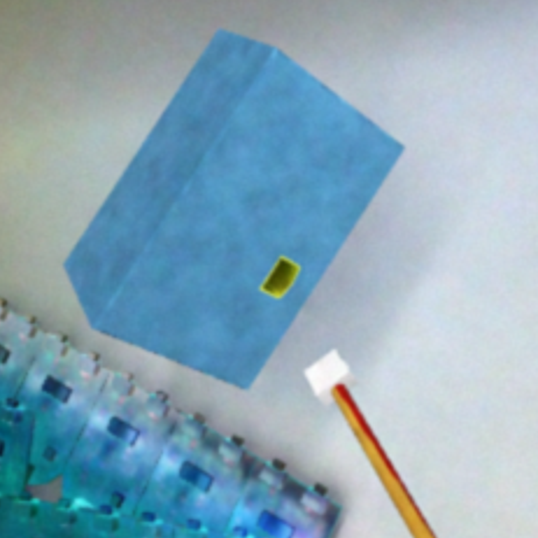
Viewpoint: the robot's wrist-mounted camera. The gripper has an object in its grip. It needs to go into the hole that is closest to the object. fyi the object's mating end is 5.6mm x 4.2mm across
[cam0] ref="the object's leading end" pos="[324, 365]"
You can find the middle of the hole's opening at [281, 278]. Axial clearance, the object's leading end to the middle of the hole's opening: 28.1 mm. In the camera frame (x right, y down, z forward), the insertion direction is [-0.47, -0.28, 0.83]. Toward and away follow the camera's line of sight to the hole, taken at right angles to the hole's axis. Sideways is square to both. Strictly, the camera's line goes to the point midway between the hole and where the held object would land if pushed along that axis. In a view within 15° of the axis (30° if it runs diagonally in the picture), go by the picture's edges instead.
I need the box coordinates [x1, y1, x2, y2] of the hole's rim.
[263, 259, 297, 295]
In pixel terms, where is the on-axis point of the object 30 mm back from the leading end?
[418, 531]
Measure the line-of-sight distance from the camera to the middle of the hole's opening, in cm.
13.5 cm
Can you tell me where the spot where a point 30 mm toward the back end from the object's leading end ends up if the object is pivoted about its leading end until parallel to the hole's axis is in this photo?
[451, 501]
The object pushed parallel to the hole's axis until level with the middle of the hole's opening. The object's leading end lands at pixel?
[249, 286]
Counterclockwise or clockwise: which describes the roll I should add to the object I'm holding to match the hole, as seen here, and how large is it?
Counterclockwise, 19°.
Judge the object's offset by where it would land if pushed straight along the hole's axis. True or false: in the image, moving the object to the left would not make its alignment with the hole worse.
False
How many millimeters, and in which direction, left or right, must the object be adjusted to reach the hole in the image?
5 mm, right
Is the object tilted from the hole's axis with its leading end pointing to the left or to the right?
Right
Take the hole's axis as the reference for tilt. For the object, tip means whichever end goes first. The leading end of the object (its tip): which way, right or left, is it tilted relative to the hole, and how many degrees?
Right, 9°
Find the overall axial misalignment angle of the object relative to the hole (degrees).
9 degrees
